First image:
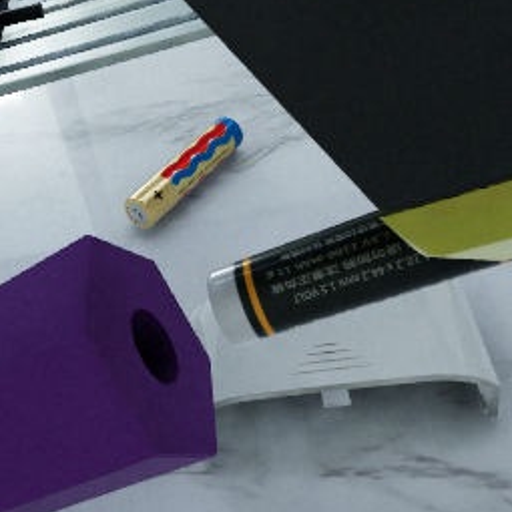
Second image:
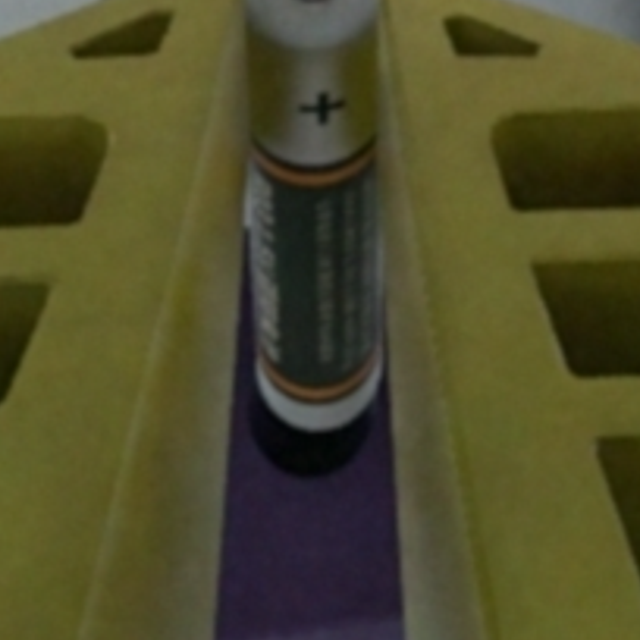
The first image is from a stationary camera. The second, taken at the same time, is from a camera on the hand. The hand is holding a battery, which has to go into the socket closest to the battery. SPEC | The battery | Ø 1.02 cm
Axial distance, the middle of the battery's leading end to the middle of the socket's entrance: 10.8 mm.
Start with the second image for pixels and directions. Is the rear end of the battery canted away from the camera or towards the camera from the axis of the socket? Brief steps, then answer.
If it were straight, the battery would be seen about 21° from end-on
It's seen about 29° from end-on
Its rear end leans 29 - 21 = 8° away from the camera, so its leading end points towards the camera
So: Away
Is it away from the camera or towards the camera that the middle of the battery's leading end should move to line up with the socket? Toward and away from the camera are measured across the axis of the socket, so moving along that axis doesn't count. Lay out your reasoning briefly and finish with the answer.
The second image: leading end at (319, 366), socket at (311, 399)
The first image: leading end at (219, 310), socket at (155, 346)
Let g be the gap along the axis, d the offset away from the second image's camera, and s the offset to the right in the second image
s ≈ 0.8 mm
In the second image it looks 2.2 mm out along the axis: 0.35 g + 0.94 d - 0.01 s = 2.2
In the first image it looks 9.2 mm out along the axis: 0.91 g + 0.26 d - 0.31 s = 9.2
Solving: g = 10.9 mm, d = -1.7 mm
So: Away
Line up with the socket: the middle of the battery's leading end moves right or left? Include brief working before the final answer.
Leading end at (319, 366), socket at (311, 399)
Gap along the axis ≈ 10.8 mm
Pushed straight in, it lands at (320, 421)
Its miss has a component of 8.8 px right
Scale that way ≈ 11.38 px/mm
Offset = 8.8 / 11.38 = 0.8 mm
So: Left
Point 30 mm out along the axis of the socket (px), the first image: (375, 246)
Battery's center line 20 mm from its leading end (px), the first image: (385, 254)
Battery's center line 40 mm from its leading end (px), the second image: (313, 21)
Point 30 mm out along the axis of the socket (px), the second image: (307, 227)
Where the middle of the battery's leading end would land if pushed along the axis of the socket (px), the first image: (148, 343)
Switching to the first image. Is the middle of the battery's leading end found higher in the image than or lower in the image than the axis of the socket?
Higher
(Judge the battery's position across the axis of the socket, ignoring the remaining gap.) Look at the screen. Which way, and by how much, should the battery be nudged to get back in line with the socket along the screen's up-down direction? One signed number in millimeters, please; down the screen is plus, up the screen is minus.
+0.8 mm
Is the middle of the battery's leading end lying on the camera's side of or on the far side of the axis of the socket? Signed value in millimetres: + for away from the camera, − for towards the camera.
-1.7
